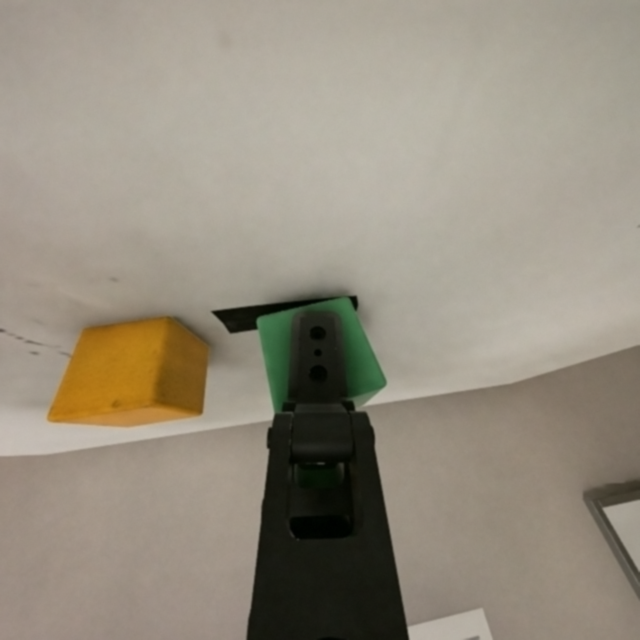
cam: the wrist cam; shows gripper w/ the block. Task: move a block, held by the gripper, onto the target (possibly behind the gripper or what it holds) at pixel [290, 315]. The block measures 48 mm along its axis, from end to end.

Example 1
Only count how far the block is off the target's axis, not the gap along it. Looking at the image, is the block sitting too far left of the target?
No
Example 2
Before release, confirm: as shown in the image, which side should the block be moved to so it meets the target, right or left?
Left
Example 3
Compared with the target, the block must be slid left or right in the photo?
Left
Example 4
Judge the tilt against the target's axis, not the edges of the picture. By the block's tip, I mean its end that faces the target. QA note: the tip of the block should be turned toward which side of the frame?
Right
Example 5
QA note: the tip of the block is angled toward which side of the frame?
Left
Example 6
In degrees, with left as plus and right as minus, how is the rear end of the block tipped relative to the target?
-8.8°
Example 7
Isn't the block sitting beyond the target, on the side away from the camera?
No
